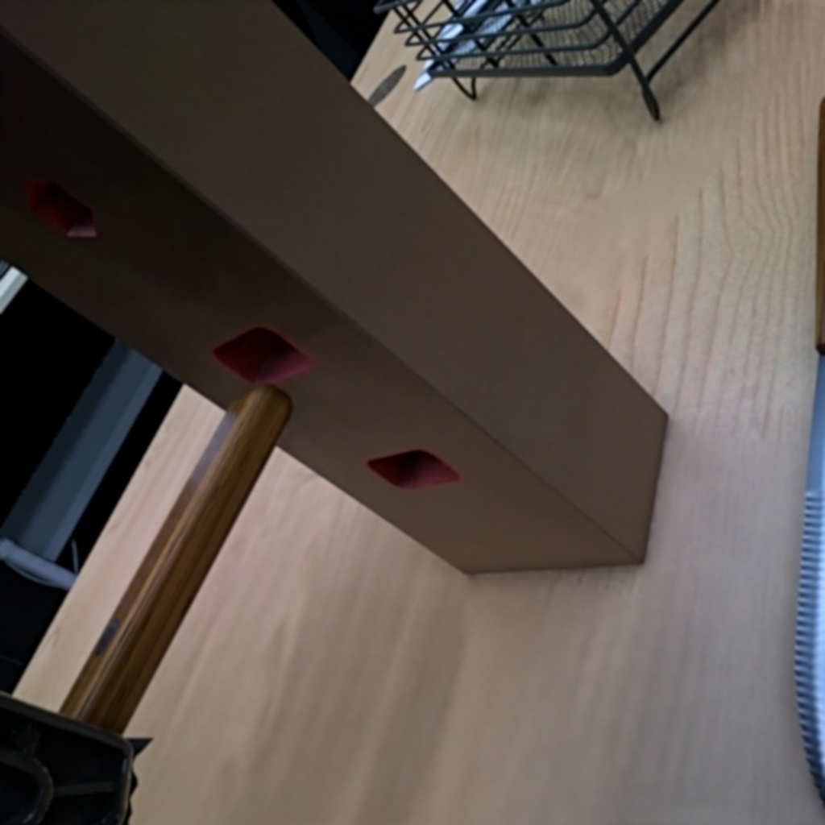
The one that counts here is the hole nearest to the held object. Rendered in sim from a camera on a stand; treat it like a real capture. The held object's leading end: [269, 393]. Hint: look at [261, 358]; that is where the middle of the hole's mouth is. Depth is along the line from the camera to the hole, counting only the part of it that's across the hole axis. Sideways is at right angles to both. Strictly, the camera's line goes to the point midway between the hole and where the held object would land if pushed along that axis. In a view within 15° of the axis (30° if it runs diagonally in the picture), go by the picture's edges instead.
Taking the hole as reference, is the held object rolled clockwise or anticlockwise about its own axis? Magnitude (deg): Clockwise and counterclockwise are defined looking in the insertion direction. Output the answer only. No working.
Anticlockwise, 7°
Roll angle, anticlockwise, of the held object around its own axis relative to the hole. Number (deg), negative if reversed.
7
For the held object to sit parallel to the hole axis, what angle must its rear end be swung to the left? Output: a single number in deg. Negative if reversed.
-3
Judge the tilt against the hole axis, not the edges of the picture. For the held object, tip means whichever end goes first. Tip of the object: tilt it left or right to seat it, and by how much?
Left by 3°
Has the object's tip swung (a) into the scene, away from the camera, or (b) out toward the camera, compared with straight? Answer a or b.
b
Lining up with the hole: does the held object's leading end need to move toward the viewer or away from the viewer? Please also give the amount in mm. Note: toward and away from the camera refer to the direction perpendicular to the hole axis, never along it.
Toward, 1 mm
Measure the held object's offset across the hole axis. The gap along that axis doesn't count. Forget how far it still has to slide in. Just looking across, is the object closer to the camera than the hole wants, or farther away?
farther away
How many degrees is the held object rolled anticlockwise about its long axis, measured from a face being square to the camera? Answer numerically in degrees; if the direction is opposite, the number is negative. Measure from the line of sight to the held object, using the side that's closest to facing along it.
-14
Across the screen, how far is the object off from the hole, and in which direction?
5 mm to the right
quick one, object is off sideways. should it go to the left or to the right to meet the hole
to the left
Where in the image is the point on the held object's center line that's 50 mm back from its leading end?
[145, 618]
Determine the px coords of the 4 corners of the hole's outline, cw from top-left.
[207, 352], [263, 322], [318, 365], [259, 389]
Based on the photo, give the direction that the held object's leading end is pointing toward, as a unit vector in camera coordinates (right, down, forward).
[0.36, -0.82, 0.45]
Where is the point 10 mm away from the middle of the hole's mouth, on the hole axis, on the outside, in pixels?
[241, 396]
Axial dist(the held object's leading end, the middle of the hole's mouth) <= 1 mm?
No
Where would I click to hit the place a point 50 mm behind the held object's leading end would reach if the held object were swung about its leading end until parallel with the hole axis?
[159, 621]
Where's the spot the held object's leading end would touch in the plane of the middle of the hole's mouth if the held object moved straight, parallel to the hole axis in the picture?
[280, 370]
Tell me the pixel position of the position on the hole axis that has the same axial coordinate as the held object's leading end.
[249, 381]
